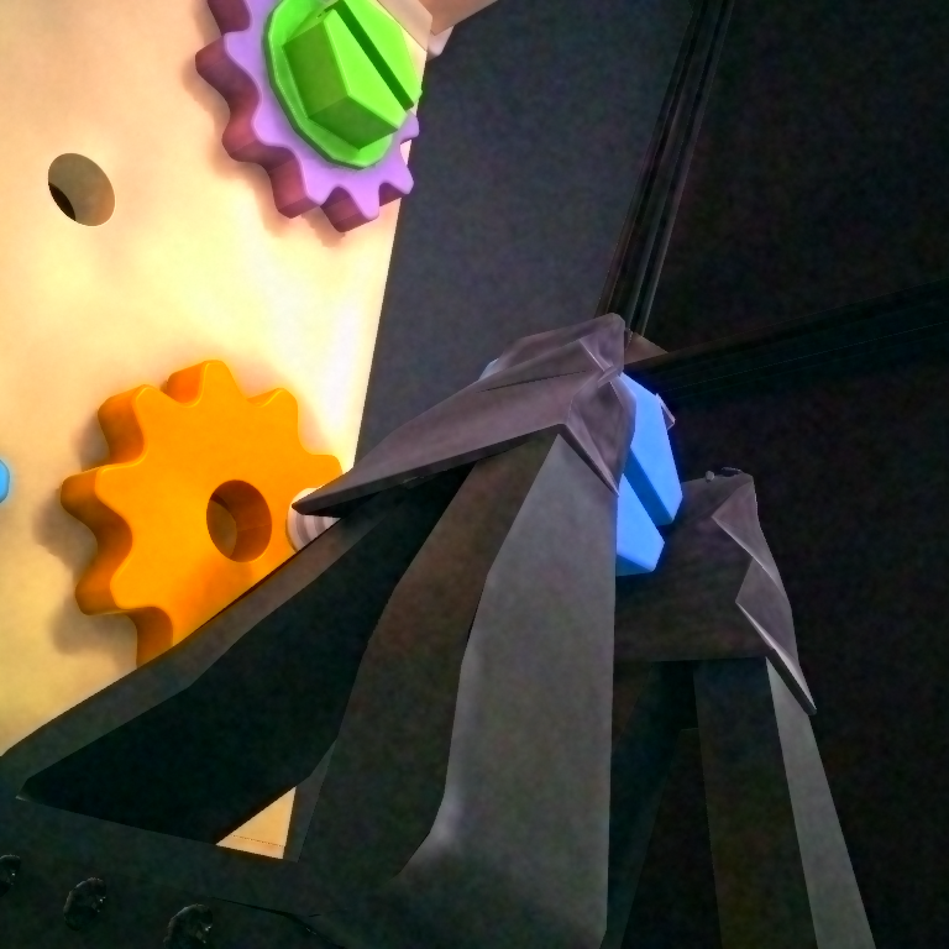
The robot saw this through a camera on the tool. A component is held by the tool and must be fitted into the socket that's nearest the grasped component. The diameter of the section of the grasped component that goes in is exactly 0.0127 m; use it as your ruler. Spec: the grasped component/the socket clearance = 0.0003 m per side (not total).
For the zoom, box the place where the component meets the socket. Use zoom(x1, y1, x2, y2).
zoom(180, 450, 380, 650)
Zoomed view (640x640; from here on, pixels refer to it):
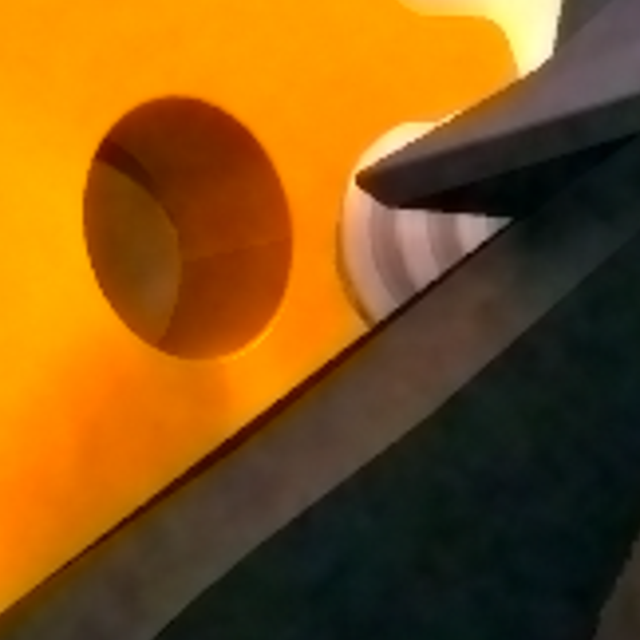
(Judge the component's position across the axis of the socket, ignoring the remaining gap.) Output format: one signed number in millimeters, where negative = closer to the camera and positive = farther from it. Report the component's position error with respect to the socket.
2.7
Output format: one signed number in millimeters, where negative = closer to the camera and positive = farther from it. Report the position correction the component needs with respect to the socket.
-2.7
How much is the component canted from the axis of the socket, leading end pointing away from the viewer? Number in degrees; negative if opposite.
+2
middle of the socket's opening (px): [192, 227]
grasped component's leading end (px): [406, 233]
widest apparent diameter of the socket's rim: 265 px
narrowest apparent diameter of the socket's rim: 203 px
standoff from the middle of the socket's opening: 12.2 mm
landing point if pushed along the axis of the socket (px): [242, 268]
